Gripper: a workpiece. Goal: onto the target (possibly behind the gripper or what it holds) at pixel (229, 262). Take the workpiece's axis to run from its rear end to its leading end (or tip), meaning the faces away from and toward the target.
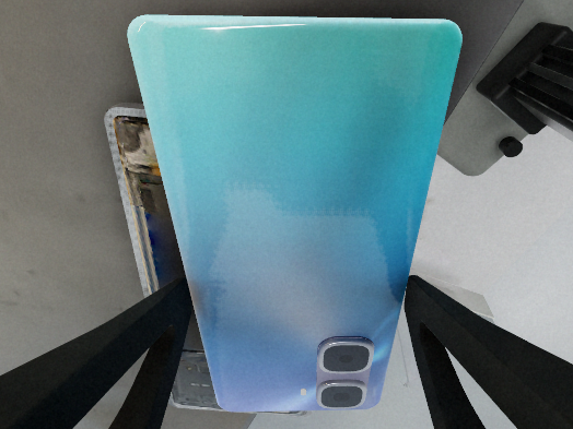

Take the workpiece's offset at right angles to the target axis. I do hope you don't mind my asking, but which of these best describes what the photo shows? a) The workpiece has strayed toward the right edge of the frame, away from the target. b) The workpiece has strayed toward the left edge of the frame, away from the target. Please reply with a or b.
a
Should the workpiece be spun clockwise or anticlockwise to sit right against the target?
clockwise
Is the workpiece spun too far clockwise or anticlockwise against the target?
anticlockwise
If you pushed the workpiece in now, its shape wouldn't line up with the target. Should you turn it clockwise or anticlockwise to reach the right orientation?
Turn it clockwise.
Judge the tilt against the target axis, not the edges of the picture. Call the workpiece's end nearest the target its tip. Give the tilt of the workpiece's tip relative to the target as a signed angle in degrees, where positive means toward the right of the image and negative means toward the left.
-3°
